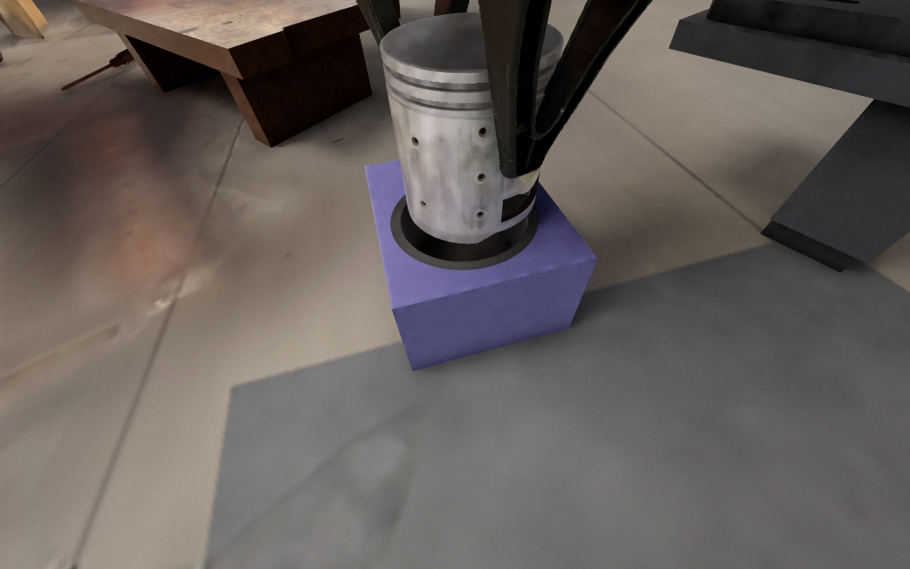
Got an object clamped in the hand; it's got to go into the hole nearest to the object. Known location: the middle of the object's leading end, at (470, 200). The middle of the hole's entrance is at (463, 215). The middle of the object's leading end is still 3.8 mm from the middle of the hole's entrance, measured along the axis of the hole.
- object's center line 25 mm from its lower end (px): (470, 145)
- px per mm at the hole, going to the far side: 1.5
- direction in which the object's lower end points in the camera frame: [0.03, 0.63, 0.78]
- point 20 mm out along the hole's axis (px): (462, 174)
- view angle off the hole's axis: 51°
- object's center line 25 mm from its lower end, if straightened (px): (469, 144)
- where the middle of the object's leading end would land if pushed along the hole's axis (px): (470, 207)
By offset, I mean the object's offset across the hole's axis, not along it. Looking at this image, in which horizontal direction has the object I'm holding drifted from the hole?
To the right.
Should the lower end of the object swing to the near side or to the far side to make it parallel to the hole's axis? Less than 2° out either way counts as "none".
none
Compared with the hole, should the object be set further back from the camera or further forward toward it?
Further forward
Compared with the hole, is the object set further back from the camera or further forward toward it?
Further back
